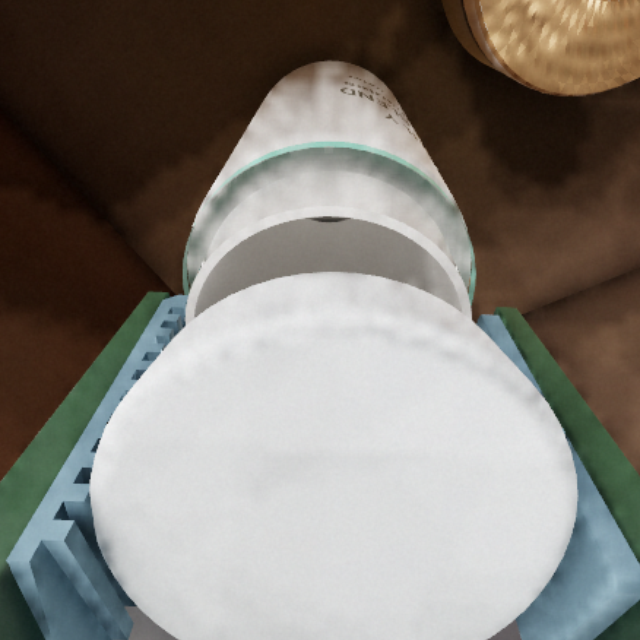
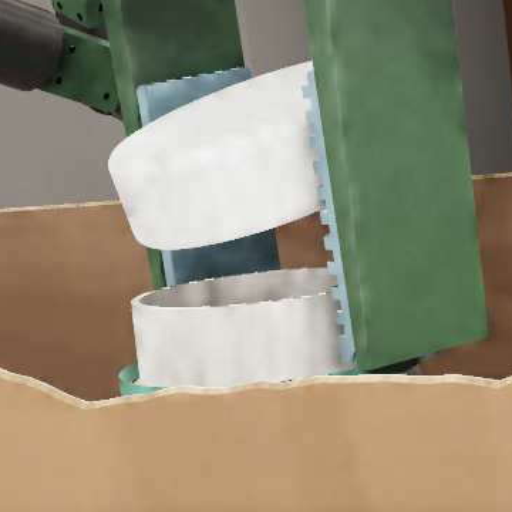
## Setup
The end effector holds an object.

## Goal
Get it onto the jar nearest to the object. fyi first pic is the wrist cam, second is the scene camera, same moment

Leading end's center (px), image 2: (277, 191)
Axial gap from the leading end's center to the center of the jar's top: 15 mm
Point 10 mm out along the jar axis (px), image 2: (251, 227)
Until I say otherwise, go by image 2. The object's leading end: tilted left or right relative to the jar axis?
Right
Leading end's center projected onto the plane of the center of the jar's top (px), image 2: (287, 280)
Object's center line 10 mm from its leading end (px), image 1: (331, 506)
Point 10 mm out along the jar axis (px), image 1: (326, 391)
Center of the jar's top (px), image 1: (327, 345)
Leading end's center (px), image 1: (330, 452)
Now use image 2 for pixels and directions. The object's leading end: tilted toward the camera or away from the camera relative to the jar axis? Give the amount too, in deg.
8.7° away
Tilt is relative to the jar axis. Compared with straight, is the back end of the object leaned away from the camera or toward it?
Toward the camera
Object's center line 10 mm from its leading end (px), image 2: (257, 136)
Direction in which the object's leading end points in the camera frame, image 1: [0.01, -0.43, 0.90]
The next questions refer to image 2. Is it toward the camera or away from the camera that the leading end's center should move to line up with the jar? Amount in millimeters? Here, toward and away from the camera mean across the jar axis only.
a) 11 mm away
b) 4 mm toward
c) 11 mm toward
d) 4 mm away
b
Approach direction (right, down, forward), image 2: [0.12, 0.99, 0.06]
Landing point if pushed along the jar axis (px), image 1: (330, 376)
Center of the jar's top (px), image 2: (258, 286)
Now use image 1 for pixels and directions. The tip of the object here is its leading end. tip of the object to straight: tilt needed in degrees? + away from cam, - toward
-15.8°
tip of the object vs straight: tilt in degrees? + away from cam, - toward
+15.8°
